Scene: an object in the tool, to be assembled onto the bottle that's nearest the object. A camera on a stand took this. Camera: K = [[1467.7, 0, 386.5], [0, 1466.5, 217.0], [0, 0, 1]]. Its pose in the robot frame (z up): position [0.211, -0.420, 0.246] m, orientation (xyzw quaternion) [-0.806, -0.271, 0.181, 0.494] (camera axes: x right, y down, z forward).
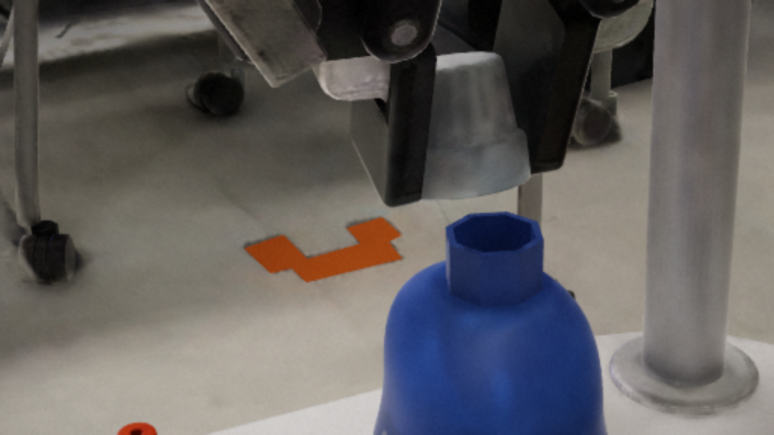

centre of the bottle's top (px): [494, 232]
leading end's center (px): [465, 184]
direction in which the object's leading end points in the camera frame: [0.14, 0.96, 0.23]
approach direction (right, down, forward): [0.02, 0.89, 0.45]
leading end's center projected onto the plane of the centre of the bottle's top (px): [465, 250]
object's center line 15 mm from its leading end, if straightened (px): [465, 110]
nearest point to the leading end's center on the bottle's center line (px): [495, 168]

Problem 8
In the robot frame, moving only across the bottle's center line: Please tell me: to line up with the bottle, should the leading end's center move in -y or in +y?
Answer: +y

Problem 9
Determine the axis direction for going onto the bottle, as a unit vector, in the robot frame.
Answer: [0.00, 0.00, -1.00]

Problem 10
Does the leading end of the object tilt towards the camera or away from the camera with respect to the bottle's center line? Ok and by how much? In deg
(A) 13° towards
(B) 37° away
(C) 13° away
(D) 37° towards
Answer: A

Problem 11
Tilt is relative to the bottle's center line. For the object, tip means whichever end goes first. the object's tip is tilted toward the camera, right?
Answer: yes

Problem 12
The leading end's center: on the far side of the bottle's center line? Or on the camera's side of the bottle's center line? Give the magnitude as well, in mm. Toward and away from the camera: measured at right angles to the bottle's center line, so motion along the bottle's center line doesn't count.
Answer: 8 mm to the camera's side

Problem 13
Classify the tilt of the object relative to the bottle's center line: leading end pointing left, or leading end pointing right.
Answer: right

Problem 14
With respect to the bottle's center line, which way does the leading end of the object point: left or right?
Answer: right

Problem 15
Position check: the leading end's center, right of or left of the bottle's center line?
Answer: left

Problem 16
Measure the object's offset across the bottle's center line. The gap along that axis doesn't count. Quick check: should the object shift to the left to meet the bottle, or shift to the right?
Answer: It should shift to the right.
